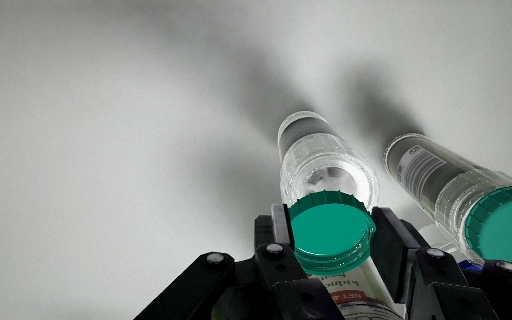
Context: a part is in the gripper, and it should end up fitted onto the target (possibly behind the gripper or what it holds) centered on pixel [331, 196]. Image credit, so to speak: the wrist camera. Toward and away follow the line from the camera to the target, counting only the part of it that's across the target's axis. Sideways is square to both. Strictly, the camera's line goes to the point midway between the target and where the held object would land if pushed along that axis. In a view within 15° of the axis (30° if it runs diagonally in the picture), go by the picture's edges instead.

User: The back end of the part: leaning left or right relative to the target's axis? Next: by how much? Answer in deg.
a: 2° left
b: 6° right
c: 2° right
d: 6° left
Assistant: d
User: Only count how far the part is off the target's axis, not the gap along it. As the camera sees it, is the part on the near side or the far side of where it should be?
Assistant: the far side
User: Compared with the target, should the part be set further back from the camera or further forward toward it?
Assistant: Further forward
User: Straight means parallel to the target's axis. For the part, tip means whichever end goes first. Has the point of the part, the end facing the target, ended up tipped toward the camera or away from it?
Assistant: Toward the camera
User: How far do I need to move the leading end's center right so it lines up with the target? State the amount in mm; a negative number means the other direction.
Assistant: +7.5
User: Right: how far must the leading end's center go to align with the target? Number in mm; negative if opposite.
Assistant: +7.5
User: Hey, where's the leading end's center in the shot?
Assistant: (325, 223)
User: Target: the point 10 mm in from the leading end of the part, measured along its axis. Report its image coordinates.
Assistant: (328, 239)
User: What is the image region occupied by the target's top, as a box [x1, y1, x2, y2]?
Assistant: [292, 158, 371, 232]
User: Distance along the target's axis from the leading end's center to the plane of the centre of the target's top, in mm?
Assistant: 13.0 mm
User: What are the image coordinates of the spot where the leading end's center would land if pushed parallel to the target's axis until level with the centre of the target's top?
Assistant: (321, 211)
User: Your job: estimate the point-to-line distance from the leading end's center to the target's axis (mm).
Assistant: 9.4 mm
